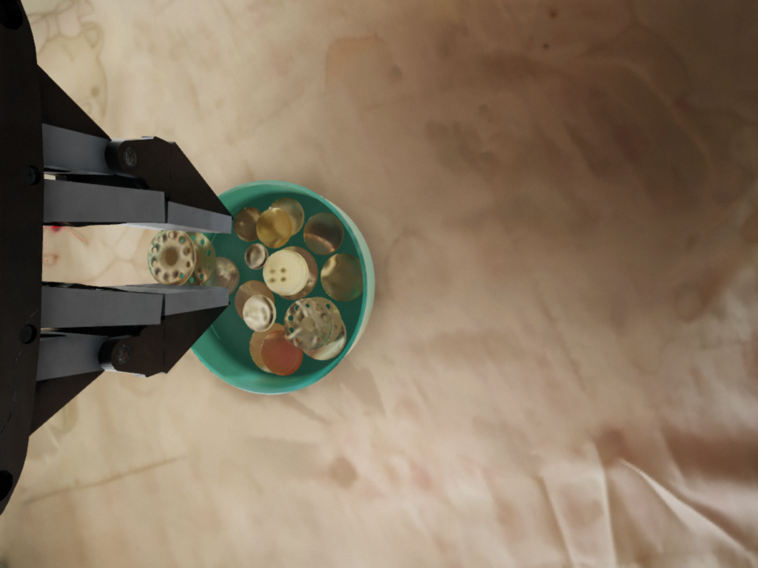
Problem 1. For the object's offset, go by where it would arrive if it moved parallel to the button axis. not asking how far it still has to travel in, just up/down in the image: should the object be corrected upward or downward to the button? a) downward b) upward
a
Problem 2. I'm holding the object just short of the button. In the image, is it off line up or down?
up
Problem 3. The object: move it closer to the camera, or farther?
Farther
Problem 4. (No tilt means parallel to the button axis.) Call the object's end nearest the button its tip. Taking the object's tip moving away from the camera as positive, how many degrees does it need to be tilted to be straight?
4.2°
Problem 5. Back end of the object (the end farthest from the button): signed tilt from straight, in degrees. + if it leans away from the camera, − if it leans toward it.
4.2°
